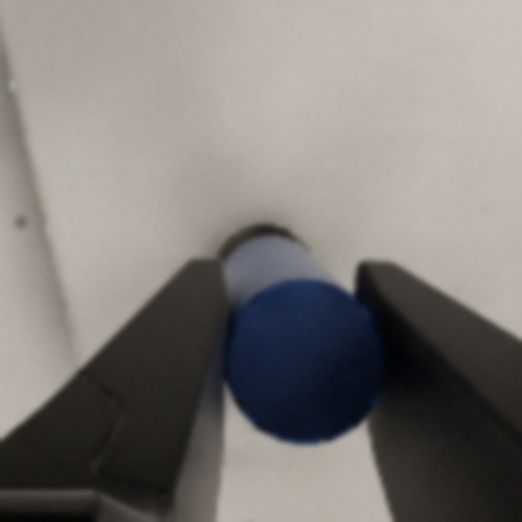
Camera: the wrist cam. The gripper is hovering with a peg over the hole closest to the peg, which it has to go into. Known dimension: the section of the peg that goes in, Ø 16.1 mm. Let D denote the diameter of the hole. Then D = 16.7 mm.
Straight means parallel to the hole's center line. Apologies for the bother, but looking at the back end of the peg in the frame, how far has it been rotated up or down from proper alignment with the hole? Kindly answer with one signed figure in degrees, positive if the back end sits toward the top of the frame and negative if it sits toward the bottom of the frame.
+5°
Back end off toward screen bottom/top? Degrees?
Toward screen top, 5°
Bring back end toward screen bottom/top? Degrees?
Toward screen bottom, 5°
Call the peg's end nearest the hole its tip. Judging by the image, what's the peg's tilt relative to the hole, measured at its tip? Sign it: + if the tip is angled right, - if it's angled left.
5°
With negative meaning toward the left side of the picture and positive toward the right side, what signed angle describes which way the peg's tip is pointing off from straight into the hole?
+5°
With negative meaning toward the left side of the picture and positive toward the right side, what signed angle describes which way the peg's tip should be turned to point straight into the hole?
-5°
